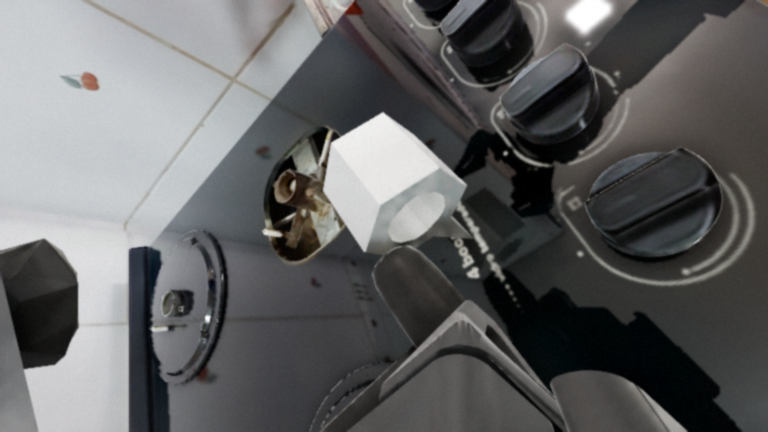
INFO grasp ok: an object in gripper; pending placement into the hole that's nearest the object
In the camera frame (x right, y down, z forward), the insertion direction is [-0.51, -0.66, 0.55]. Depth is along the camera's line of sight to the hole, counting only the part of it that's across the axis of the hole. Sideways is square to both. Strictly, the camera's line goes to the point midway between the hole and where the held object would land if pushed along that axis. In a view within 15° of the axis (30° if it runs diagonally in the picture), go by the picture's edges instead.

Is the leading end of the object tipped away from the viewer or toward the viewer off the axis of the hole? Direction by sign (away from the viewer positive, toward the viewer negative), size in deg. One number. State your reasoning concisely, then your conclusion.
If it were straight, the object would be seen about 63° from end-on
It's seen about 73° from end-on
Its tail end leans 73 - 63 = 10° away from the viewer, so its leading end points toward the viewer
So: -10
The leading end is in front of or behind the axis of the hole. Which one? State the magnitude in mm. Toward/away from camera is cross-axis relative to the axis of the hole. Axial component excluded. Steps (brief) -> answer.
Leading end at [388, 256], hole at [417, 218]
Gap along the axis ≈ 3.9 mm
Pushed straight in, it lands at [384, 250]
Its miss has a component of 4.5 px away from the viewer
Scale that way ≈ 1.13 px/mm
Offset = 4.5 / 1.13 = 4.0 mm
So: Behind, 4.0 mm
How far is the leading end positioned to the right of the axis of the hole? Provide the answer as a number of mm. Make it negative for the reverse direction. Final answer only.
-19.8
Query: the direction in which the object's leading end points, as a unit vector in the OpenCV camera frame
[-0.59, -0.71, 0.38]
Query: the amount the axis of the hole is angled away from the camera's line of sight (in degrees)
61°
